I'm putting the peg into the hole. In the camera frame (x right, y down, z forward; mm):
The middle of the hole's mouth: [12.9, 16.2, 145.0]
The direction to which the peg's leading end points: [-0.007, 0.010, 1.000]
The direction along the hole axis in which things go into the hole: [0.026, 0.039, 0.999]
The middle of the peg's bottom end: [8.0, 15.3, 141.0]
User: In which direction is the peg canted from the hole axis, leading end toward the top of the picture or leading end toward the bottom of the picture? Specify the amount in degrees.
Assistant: 2° up

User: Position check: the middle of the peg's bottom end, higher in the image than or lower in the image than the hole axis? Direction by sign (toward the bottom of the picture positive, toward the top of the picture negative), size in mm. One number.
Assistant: -0.8

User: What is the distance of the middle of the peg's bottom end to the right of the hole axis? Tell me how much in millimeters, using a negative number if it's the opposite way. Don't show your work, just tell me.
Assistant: -4.9

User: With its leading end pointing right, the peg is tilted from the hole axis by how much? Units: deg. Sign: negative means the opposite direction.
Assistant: -2
